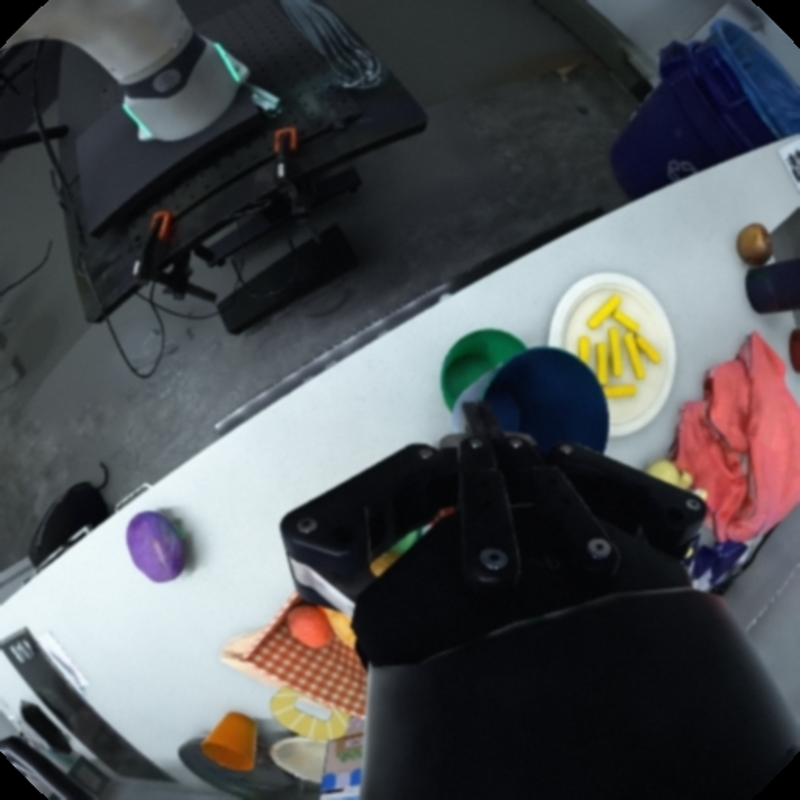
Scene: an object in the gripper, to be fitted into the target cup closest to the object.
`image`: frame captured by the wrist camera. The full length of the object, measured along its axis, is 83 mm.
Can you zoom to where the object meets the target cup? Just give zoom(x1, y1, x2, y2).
zoom(310, 280, 620, 590)
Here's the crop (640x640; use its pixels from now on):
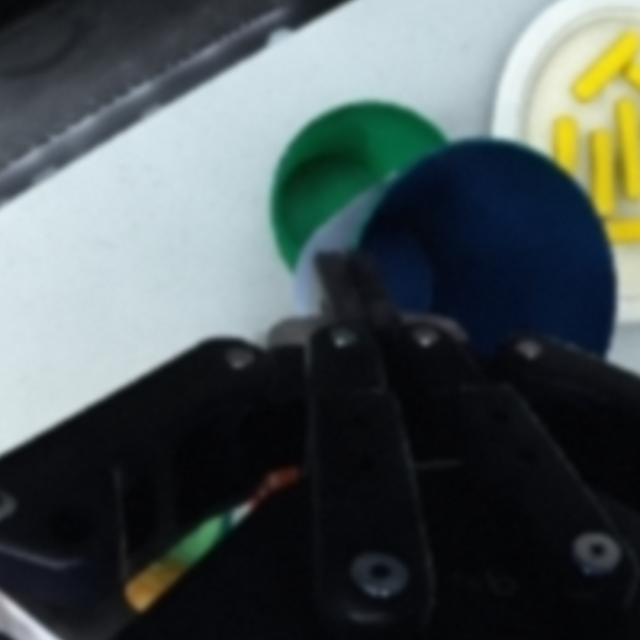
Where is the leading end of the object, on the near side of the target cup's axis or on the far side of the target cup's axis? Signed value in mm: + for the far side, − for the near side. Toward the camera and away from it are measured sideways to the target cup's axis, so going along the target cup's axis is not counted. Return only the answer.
-3.8
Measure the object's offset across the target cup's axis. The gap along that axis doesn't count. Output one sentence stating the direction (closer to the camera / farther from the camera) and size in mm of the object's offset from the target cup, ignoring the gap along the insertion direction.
The object is 3.8 mm closer to the camera.
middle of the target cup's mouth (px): (375, 207)
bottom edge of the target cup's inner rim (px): (352, 308)
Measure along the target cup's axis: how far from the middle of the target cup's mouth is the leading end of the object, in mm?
Unclear from this far: about 0 to 28 mm. A closer look would help.
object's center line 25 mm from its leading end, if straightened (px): (386, 296)
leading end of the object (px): (365, 286)
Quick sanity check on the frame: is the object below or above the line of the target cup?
Below
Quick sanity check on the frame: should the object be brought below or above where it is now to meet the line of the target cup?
Above
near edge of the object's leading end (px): (294, 271)
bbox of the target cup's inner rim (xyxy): [273, 104, 469, 309]
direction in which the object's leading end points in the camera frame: [-0.15, 0.00, 0.99]
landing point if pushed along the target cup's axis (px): (349, 279)
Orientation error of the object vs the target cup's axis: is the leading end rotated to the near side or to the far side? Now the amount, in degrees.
near side, 6°
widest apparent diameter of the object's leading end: 153 px
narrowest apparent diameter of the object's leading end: 140 px
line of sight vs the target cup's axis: 16°
